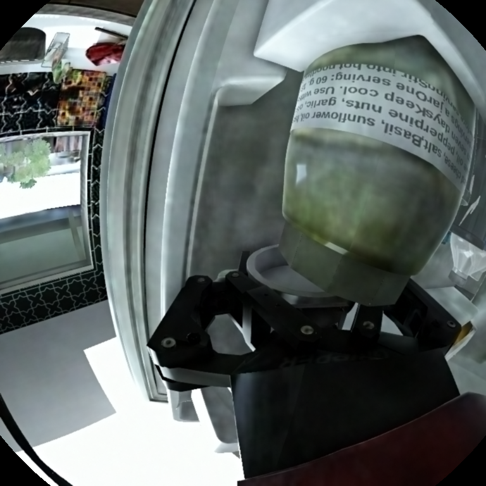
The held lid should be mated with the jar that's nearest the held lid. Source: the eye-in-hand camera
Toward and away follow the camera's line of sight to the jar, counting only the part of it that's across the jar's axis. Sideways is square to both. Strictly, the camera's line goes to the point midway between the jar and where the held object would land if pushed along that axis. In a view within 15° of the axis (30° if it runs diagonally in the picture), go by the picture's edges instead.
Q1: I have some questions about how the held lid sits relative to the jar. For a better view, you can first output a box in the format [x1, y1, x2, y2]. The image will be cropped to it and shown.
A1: [190, 130, 430, 370]
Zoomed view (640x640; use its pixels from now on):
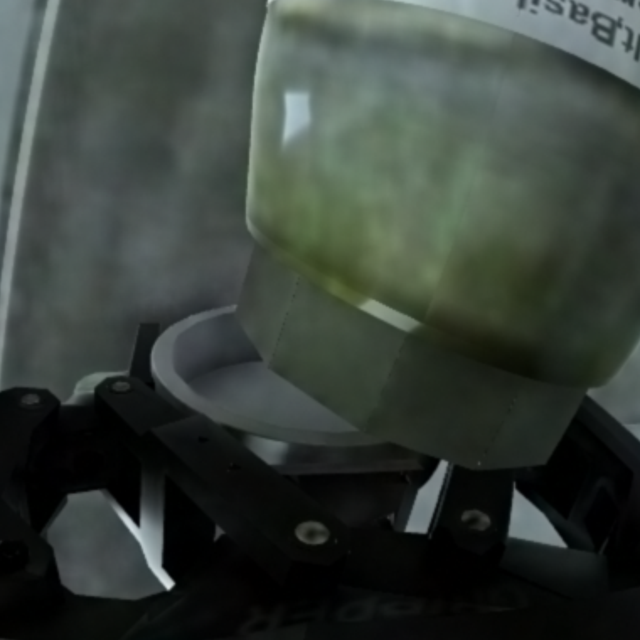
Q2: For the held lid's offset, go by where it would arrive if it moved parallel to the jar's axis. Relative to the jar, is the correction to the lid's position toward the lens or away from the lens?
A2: Toward the lens
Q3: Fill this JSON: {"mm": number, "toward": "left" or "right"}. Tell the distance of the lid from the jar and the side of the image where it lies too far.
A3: {"mm": 19.4, "toward": "left"}
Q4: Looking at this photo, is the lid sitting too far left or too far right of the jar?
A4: It's sitting too far left.
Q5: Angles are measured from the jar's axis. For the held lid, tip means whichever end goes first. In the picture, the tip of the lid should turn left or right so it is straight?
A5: right
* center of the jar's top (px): (404, 356)
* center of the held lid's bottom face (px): (307, 356)
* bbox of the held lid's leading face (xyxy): [151, 303, 459, 444]
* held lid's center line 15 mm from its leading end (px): (299, 411)
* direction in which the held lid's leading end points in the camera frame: [0.01, -0.94, -0.34]
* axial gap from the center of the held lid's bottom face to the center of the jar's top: 17.7 mm
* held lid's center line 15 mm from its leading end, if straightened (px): (287, 407)
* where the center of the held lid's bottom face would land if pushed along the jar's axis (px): (332, 290)
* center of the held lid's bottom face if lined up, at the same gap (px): (369, 431)
